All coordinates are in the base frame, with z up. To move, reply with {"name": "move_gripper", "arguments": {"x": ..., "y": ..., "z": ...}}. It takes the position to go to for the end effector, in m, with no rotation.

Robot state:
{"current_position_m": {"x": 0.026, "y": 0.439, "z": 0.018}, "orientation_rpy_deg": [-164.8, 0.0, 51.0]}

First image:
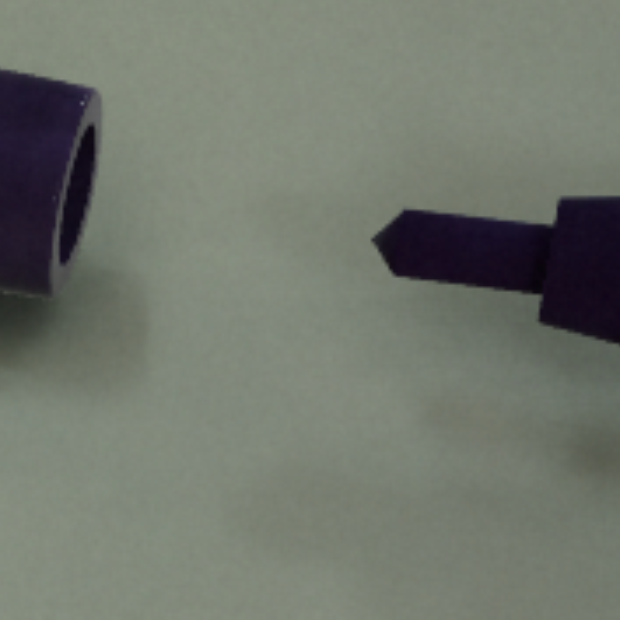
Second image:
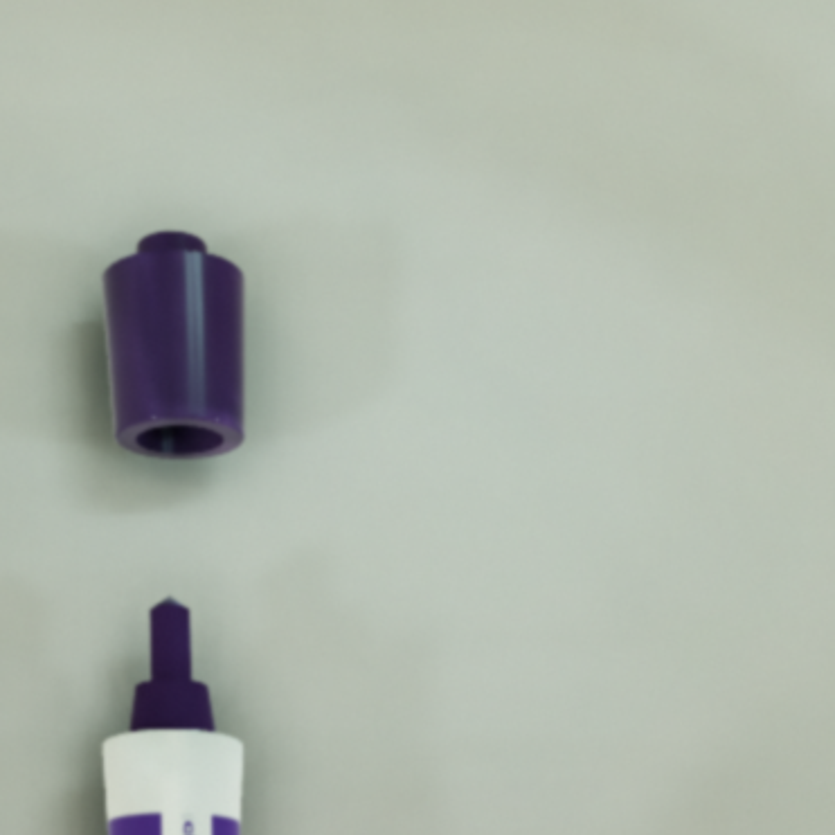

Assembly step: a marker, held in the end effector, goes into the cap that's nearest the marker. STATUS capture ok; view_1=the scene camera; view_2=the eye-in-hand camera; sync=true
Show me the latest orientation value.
[-164.8, 0.0, 51.0]
